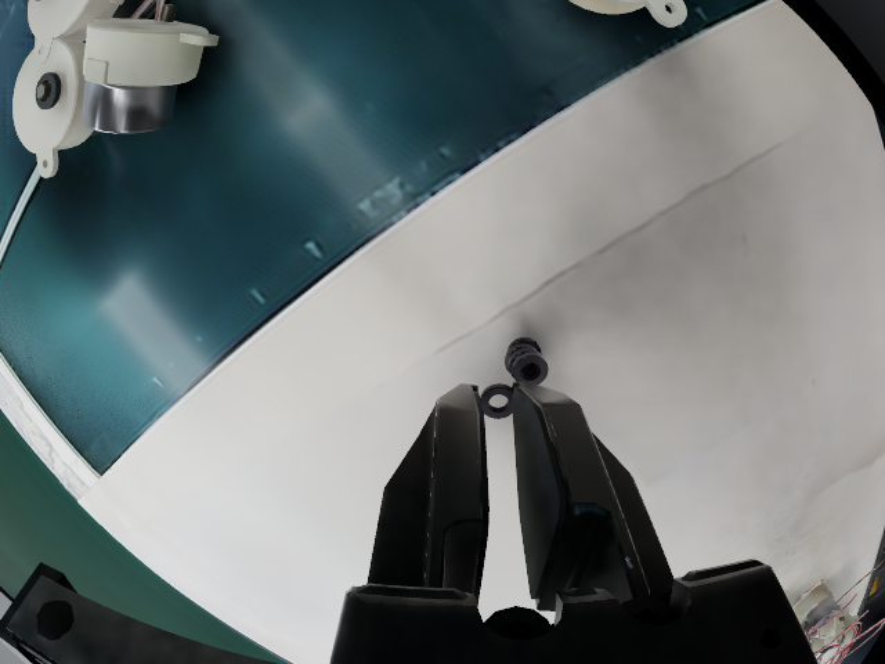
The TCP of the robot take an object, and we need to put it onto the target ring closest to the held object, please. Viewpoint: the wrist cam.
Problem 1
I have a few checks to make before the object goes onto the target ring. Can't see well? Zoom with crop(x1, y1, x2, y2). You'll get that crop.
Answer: crop(410, 300, 560, 450)
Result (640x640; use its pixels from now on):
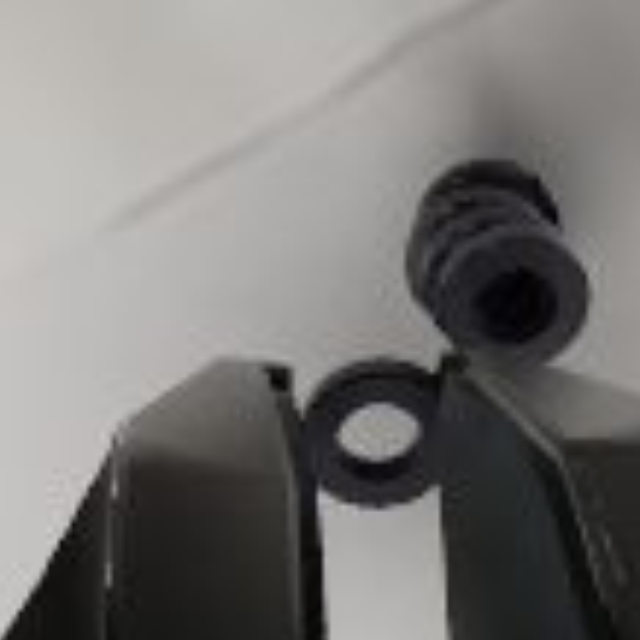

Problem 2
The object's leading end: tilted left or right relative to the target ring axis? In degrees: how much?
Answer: right, 0.6°

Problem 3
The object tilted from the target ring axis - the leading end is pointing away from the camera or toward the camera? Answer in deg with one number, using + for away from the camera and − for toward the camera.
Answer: 1.1

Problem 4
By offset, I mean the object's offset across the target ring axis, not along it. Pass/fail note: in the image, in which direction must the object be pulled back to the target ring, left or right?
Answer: Right

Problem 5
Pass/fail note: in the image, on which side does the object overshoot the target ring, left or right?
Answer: Left

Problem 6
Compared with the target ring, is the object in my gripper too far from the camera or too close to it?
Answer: It's too far from the camera.

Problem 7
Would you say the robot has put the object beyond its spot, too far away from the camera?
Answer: Yes
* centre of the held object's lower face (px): [377, 424]
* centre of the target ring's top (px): [515, 307]
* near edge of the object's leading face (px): [361, 356]
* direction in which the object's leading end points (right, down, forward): [0.04, -0.40, 0.92]
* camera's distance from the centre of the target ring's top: 11.5 cm
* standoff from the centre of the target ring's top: 5.4 mm
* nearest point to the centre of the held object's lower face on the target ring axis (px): [529, 353]
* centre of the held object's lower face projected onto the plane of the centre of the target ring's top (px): [370, 376]
